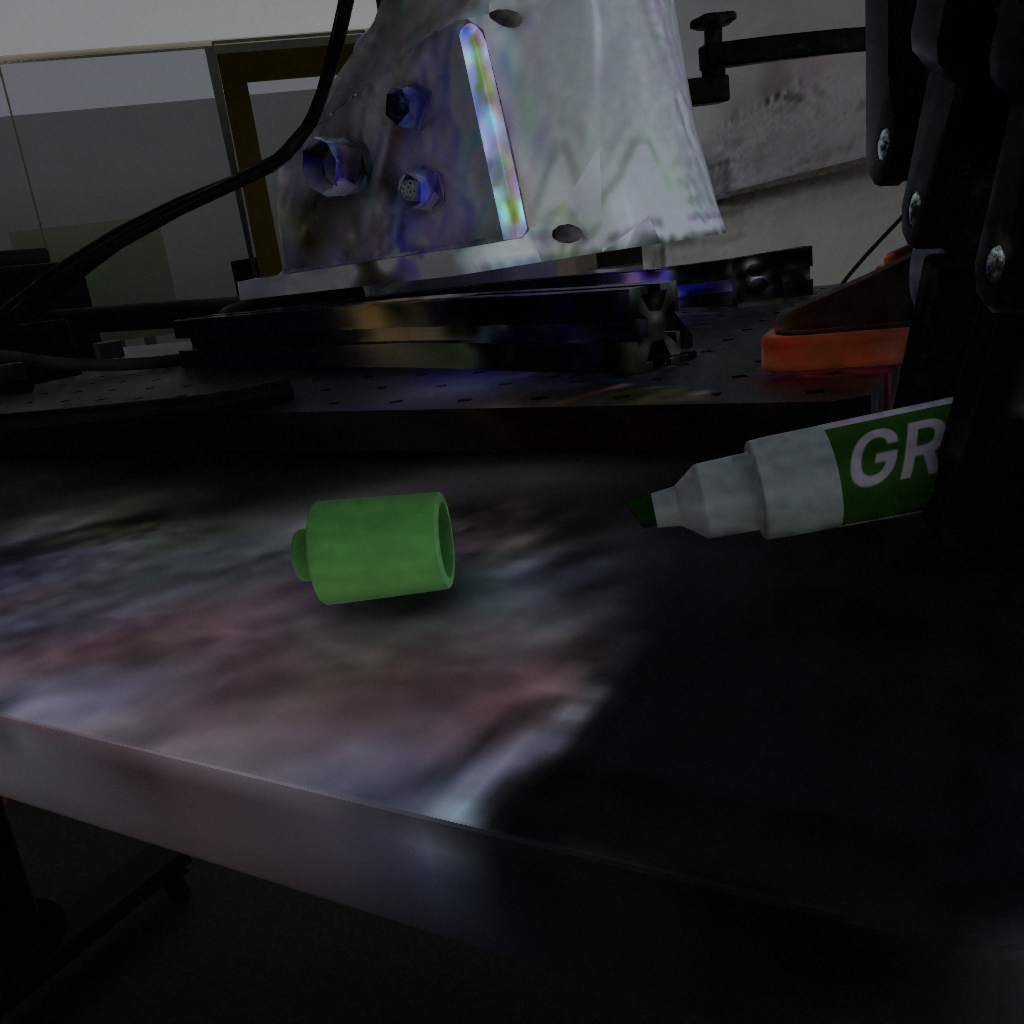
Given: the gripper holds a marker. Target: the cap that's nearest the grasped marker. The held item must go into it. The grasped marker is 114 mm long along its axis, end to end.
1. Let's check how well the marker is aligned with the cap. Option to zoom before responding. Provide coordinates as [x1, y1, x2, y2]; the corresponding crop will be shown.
[410, 260, 880, 730]
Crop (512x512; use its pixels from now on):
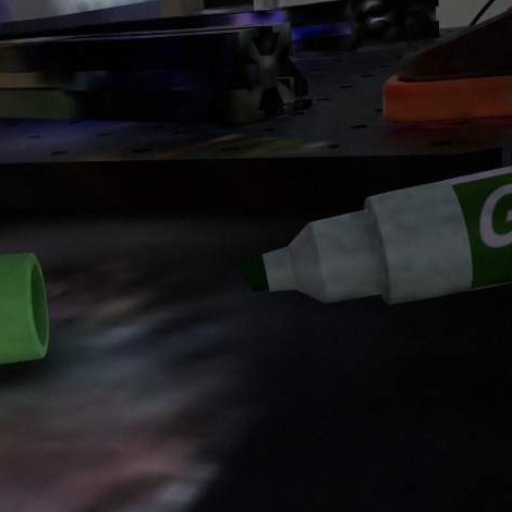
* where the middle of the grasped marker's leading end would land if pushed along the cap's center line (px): (36, 296)
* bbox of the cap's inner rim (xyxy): [30, 263, 47, 346]
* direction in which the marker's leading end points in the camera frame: [-0.97, 0.20, 0.15]
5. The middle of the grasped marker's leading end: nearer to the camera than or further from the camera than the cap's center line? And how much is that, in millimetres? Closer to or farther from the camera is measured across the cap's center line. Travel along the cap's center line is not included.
nearer, 1.6 mm
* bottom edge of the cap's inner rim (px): (43, 346)
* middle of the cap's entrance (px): (39, 305)
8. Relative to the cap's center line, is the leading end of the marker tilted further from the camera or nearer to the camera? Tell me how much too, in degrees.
further, 3°
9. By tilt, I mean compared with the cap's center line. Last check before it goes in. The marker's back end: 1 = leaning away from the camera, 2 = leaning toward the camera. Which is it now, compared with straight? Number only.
2
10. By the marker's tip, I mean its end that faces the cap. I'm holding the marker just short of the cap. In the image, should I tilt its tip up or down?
Up
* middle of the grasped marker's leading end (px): (237, 275)
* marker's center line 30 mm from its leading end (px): (431, 236)
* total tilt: 6°
